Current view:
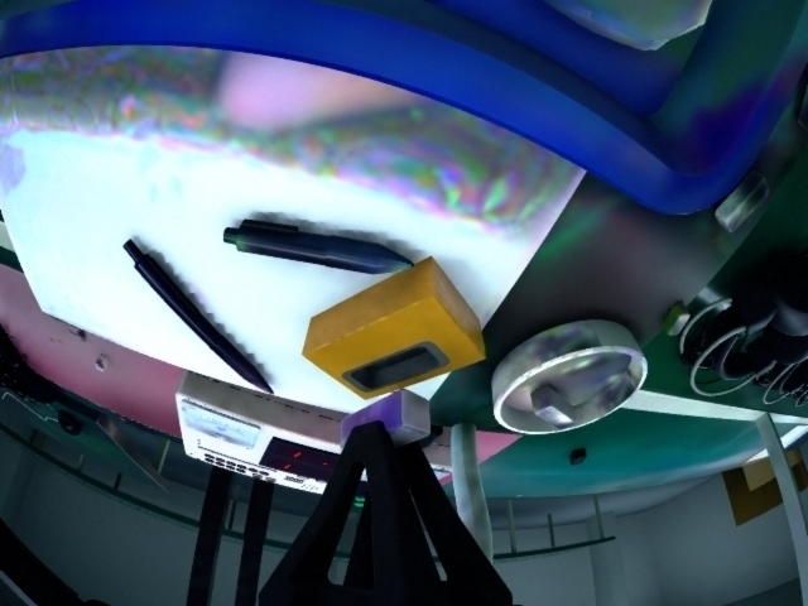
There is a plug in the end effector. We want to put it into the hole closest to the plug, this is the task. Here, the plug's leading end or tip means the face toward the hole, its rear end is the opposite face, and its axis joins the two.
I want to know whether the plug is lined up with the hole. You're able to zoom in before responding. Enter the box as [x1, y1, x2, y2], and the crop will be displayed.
[290, 300, 460, 470]
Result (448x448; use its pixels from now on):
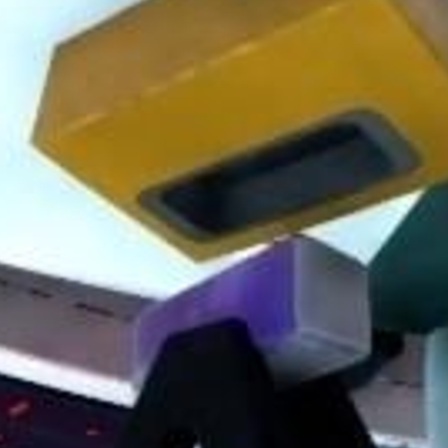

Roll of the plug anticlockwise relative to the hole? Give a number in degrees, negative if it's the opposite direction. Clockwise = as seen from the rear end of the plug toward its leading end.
11

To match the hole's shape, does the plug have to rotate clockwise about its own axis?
Yes

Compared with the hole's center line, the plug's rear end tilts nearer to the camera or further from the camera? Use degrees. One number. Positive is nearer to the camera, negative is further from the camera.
-1

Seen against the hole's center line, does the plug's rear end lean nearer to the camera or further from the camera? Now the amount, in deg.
Further, 1°

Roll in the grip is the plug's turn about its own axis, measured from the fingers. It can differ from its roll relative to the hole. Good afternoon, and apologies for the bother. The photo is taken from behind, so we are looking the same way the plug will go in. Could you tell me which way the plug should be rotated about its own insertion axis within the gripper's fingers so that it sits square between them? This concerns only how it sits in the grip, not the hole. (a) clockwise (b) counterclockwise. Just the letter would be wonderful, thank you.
a

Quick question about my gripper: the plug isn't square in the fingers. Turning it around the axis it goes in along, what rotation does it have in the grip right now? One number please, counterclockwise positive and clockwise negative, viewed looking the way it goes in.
7°

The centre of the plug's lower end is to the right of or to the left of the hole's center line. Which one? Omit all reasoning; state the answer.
Left

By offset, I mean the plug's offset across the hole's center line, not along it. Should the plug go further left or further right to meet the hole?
right

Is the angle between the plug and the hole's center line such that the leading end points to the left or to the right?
Left

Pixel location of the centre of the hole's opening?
x=273, y=183

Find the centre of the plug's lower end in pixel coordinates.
x=244, y=284

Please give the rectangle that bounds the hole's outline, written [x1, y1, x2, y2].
[151, 117, 403, 237]

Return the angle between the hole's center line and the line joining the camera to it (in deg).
56°

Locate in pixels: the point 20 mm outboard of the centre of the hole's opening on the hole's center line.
x=269, y=292

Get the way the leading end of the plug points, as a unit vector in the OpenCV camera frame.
[-0.03, -0.72, 0.69]

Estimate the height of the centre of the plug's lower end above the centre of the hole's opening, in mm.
19 mm

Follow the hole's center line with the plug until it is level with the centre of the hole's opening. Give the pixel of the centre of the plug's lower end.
x=250, y=180

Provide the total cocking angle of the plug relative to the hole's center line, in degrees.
3°
